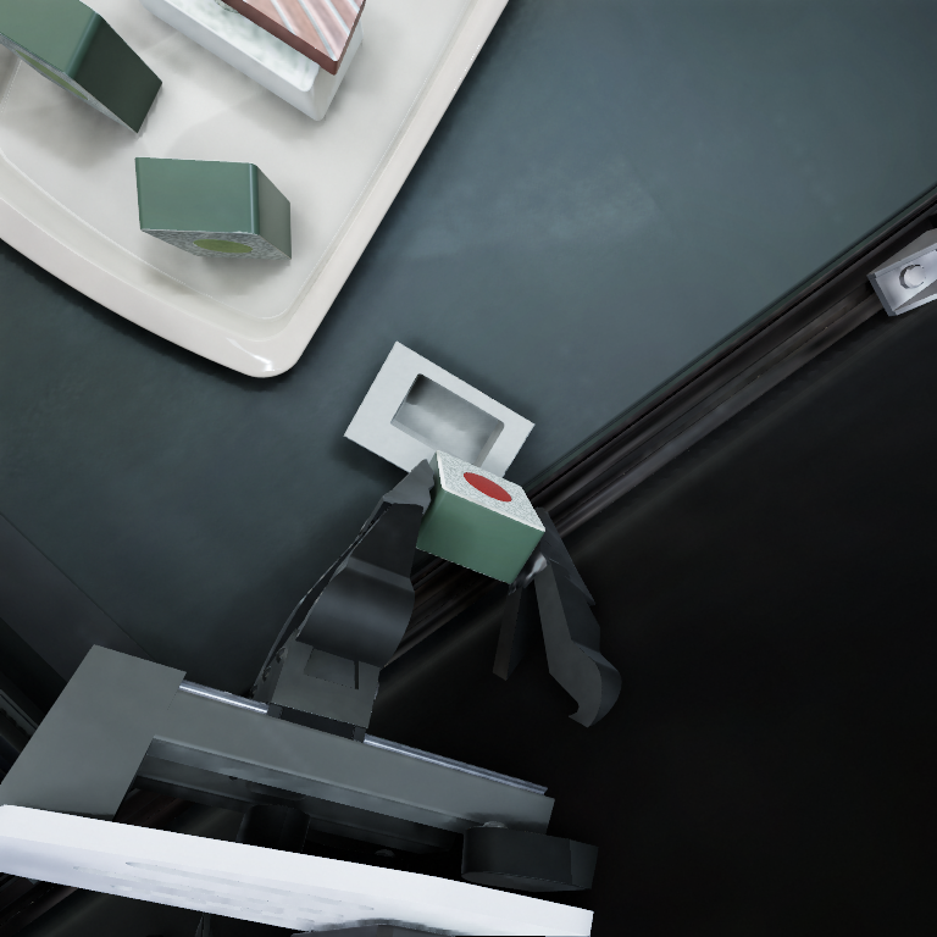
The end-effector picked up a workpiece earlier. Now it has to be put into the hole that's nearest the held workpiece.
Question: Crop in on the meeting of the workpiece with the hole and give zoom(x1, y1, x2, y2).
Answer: zoom(250, 200, 630, 580)
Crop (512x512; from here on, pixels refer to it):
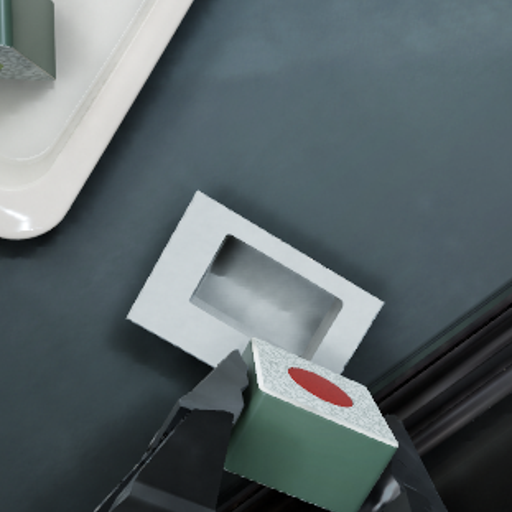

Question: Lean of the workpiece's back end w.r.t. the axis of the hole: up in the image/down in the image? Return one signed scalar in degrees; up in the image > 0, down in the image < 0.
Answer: -12

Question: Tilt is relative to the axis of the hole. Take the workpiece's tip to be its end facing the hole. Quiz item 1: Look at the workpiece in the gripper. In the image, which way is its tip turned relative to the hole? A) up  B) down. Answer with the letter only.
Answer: A

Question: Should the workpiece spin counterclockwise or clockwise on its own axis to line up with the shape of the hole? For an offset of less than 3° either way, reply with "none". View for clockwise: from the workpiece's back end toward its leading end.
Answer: clockwise

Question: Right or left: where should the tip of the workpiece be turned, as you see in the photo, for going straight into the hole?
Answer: right

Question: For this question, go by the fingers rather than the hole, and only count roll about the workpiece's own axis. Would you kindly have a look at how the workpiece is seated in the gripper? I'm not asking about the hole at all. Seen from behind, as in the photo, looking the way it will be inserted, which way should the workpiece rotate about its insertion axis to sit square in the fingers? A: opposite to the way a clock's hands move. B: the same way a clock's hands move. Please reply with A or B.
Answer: B

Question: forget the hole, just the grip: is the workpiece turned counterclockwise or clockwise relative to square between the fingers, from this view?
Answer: counterclockwise

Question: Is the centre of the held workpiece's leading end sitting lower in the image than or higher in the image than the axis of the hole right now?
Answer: lower

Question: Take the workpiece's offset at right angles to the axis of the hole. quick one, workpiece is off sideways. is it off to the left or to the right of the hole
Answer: to the right
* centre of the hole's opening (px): (267,302)
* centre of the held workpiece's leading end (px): (293,391)
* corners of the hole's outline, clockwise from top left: (227,231), (345,302), (305,369), (187,302)
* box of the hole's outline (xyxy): [187, 231, 345, 369]
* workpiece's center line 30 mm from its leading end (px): (308,443)
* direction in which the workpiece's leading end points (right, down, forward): [-0.12, -0.38, 0.92]

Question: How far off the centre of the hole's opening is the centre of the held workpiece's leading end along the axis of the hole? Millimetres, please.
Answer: Unclear from nearly end-on: roughly 0 to 16 mm. A side view would help.
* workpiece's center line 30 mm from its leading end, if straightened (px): (300,418)
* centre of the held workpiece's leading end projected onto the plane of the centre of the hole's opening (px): (292,386)
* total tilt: 13°
